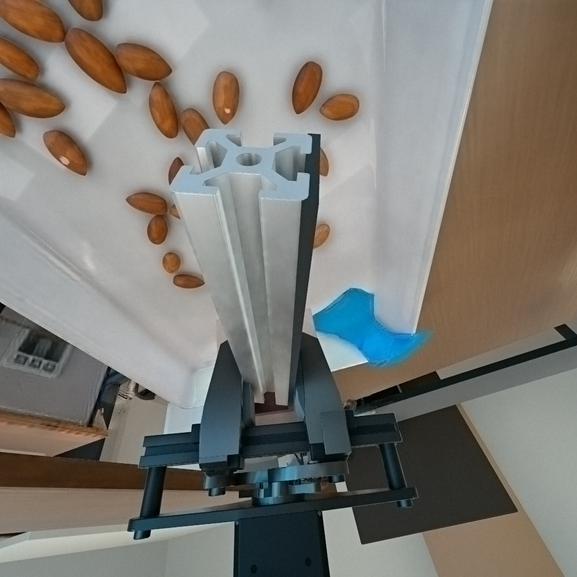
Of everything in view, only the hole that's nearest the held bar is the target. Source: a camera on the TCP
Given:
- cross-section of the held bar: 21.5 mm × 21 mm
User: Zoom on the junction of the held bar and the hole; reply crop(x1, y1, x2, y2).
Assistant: crop(200, 320, 350, 470)
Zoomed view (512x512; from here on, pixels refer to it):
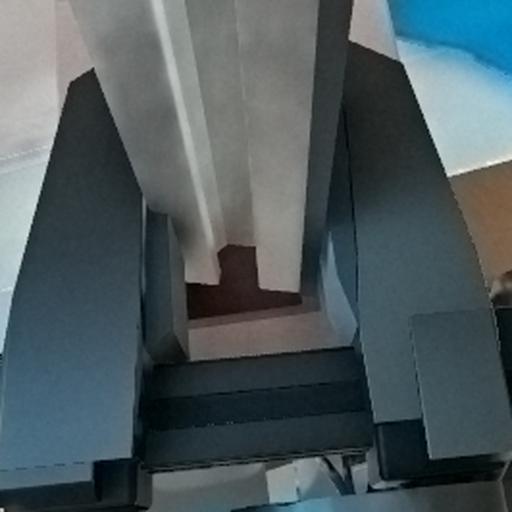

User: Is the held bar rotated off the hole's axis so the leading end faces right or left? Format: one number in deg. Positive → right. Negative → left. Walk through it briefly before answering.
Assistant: Leading end at (251, 219)
50 mm back along its center line: (239, 86)
If it were straight, that would be at (252, 129)
The difference has a component of 14.7 px left
At about 9.06 px/mm, that's 14.7 / 9.06 = 1.6 mm
Its rear end leans asin(1.6 / 50) = 2° that way, so its leading end points right
Answer: 2

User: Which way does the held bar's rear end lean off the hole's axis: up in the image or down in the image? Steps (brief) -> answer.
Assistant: Leading end at (251, 219)
50 mm back along its center line: (239, 86)
If it were straight, that would be at (252, 129)
The difference has a component of 43.5 px up in the image
At about 8.89 px/mm, that's 43.5 / 8.89 = 4.9 mm
Its rear end leans asin(4.9 / 50) = 6° that way, so its leading end points down in the image
Answer: Up

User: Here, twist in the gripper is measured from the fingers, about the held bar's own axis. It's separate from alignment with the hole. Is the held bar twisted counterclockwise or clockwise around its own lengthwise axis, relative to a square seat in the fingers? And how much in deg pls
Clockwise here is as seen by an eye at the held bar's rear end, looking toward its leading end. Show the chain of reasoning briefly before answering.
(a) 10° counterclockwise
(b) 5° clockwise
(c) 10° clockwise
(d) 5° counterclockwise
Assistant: Across its leading end, its midline runs from (183, 213) to (319, 225)
Square in the fingers, that would run from (182, 225) to (319, 213)
So it's rolled about 10° clockwise
Answer: c

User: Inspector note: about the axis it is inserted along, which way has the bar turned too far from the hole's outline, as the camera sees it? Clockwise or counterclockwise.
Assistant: clockwise

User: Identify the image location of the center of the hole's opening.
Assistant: (228, 238)

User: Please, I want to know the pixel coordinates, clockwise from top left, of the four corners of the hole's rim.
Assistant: (149, 177), (289, 156), (311, 303), (160, 328)

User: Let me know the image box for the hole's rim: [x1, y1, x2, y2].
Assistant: [149, 156, 311, 328]

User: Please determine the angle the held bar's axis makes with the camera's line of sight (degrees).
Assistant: 16°

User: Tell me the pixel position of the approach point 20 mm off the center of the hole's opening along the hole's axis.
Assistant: (225, 214)

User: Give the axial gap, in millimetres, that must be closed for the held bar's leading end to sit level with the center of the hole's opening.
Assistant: Hard to tell from nearly end-on: roughly 12 to 29 mm. A side view would settle it.

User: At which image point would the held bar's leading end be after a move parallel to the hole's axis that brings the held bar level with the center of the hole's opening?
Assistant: (251, 236)

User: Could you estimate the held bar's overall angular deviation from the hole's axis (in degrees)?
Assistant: 6°
